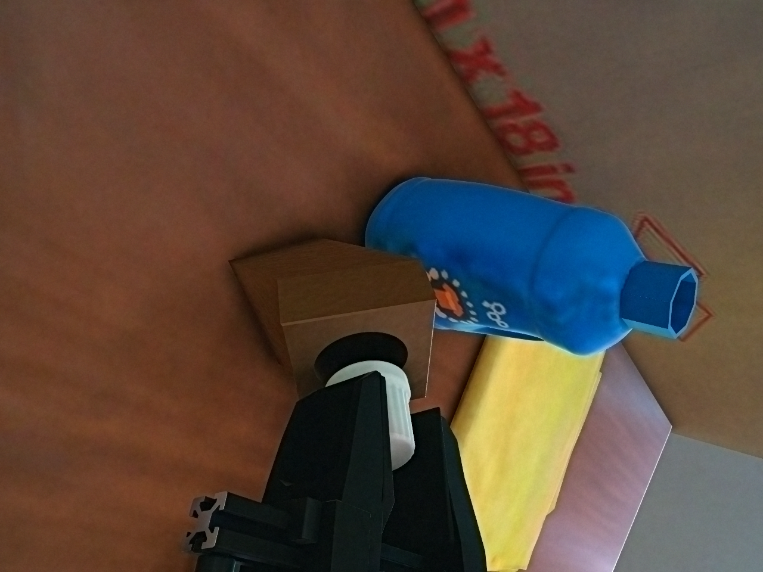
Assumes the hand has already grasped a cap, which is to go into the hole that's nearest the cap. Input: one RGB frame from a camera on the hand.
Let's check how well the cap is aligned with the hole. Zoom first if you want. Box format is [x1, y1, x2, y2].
[270, 290, 430, 450]
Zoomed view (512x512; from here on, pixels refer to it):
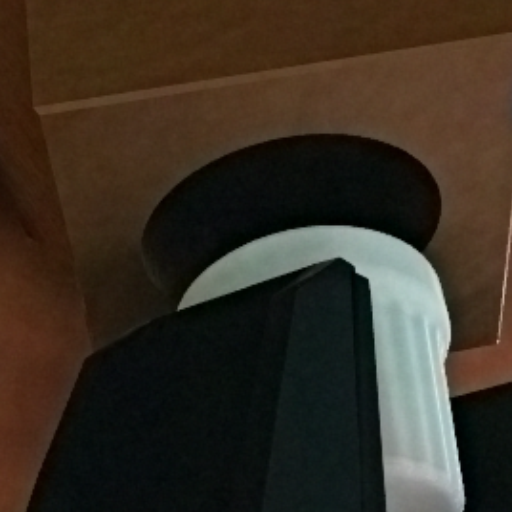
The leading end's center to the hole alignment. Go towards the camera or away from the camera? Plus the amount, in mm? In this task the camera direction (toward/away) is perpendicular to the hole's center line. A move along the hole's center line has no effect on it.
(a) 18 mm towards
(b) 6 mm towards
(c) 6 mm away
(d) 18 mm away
b
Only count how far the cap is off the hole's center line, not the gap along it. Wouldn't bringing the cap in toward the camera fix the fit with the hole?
Yes
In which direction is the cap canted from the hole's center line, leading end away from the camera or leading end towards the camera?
Away
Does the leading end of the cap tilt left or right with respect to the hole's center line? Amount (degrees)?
Right, 2°
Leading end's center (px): (307, 309)
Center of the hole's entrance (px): (293, 233)
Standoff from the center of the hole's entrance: 5 mm
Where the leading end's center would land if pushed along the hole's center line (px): (299, 269)
